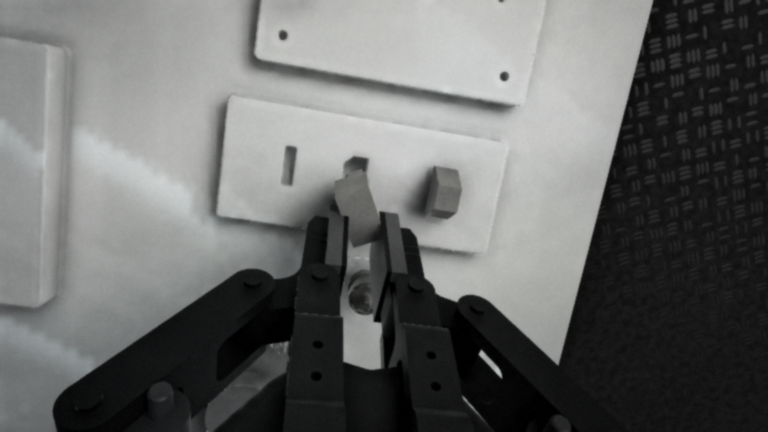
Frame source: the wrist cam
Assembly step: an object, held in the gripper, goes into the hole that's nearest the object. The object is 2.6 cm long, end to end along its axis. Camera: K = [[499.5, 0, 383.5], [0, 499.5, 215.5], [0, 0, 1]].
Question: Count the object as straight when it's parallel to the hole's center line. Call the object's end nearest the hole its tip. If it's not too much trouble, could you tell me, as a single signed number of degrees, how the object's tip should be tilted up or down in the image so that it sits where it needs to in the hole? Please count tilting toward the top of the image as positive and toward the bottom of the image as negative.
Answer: -13°
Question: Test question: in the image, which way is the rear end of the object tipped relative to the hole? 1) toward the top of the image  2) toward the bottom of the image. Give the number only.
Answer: 2
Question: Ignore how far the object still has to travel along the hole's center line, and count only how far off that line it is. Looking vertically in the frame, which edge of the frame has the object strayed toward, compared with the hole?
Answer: The bottom edge
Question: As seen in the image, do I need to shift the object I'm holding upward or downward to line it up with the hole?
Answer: upward
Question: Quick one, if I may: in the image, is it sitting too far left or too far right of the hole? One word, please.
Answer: right
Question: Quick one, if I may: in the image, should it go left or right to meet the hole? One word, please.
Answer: left
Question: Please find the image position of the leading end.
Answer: (358, 190)
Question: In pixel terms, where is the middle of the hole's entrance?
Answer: (353, 178)
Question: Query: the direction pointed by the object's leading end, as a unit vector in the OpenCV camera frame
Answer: [-0.08, -0.42, 0.90]
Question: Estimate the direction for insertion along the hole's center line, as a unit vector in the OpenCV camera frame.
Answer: [-0.07, -0.21, 0.98]
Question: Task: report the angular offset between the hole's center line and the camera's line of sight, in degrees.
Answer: 8
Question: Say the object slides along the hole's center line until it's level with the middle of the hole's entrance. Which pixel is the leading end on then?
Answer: (357, 186)
